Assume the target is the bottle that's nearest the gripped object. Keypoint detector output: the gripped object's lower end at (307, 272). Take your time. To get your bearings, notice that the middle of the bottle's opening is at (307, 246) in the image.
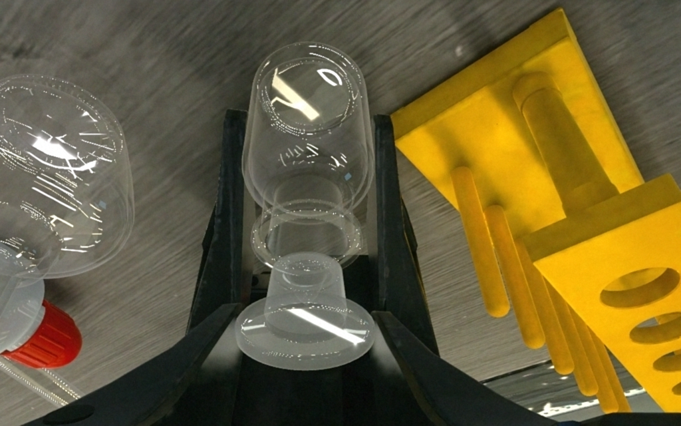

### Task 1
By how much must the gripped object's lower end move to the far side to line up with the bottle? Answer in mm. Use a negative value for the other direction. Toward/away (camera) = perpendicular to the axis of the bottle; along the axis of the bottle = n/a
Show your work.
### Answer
Leading end at (307, 272), bottle at (307, 246)
Gap along the axis ≈ 3.8 mm
Pushed straight in, it lands at (307, 262)
Its miss has a component of 16.7 px to the far side
Scale that way ≈ 2.0 px/mm
Offset = 16.7 / 2.0 = 8.4 mm
Answer: -8.4
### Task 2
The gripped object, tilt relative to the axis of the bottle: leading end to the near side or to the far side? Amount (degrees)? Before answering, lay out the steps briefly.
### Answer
If it were straight, the gripped object would be seen about 55° from end-on
It's seen about 55° from end-on
Its back end leans 55 - 55 = 0°
Answer: 0 degrees
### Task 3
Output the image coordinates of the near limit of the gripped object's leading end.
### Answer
(307, 251)
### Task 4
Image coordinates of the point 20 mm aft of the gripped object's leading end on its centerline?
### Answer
(305, 333)
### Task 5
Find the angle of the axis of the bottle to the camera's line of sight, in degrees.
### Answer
52 degrees
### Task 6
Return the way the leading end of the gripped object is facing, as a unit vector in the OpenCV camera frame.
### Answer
[-0.02, -0.74, 0.67]
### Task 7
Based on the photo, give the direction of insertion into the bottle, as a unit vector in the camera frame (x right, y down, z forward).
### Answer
[-0.03, -0.75, 0.66]
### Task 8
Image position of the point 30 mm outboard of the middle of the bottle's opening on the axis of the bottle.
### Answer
(305, 339)
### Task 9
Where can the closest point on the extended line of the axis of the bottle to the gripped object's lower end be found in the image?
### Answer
(307, 256)
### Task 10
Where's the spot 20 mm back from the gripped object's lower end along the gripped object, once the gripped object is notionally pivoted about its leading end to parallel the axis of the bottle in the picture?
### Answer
(306, 333)
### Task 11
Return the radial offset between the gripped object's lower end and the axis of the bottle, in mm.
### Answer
8.4 mm
